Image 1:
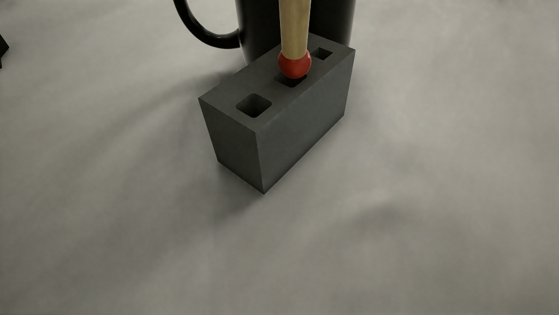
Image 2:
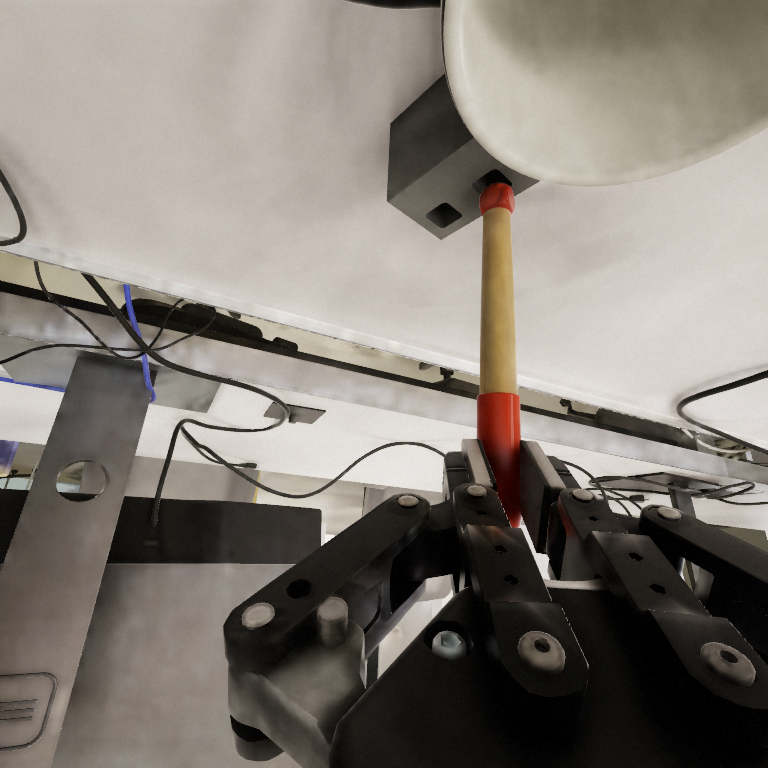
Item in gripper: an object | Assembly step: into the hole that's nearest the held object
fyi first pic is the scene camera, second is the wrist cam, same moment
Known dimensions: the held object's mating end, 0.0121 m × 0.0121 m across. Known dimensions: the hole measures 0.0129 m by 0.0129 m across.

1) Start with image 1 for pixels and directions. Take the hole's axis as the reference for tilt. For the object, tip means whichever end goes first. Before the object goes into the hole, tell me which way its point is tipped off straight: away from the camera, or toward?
Away

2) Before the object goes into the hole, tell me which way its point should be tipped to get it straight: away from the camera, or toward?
Toward

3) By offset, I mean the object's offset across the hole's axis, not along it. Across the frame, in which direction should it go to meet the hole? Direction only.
left

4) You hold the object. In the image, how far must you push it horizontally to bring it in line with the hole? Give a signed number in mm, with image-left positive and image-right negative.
+1.9 mm

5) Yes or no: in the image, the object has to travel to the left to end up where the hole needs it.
Yes

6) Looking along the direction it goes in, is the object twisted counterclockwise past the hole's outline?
No.

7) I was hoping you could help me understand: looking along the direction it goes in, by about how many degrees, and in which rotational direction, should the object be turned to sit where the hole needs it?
14° counterclockwise
